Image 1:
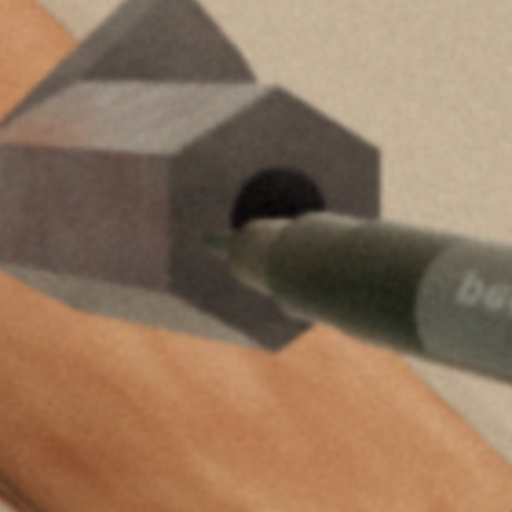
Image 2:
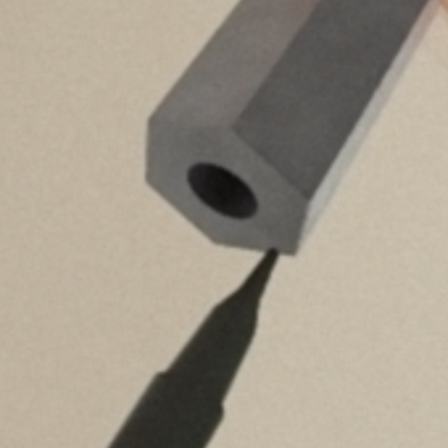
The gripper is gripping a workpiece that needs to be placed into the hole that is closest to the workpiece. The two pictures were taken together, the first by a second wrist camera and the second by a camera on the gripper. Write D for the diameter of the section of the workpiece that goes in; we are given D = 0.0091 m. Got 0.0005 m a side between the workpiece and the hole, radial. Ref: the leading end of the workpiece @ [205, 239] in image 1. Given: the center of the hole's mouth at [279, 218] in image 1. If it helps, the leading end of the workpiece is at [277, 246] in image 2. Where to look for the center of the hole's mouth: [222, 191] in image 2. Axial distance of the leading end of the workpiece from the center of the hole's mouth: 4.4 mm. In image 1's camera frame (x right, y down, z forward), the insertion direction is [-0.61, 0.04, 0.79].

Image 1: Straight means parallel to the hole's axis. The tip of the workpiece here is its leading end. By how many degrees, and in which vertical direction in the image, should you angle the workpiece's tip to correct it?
2.4° down

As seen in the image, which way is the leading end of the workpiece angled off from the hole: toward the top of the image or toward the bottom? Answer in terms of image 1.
top

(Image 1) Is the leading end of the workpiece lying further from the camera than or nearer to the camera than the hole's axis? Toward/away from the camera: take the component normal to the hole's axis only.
nearer

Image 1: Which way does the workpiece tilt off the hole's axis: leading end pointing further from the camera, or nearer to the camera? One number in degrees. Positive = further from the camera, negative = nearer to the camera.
+1.2

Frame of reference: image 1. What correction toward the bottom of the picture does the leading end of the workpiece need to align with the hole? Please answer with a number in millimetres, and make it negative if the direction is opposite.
-3
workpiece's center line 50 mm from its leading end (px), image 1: [474, 304]
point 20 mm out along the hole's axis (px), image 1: [380, 230]
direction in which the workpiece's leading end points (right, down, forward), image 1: [-0.59, 0.01, 0.81]
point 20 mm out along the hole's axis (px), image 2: [139, 312]
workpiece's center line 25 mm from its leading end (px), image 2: [178, 411]
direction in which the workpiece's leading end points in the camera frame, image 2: [0.47, -0.62, 0.63]
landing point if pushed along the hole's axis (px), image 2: [293, 220]
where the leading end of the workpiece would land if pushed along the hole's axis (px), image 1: [185, 236]

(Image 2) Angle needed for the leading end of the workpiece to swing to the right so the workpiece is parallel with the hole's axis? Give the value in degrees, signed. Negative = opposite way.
+1.0
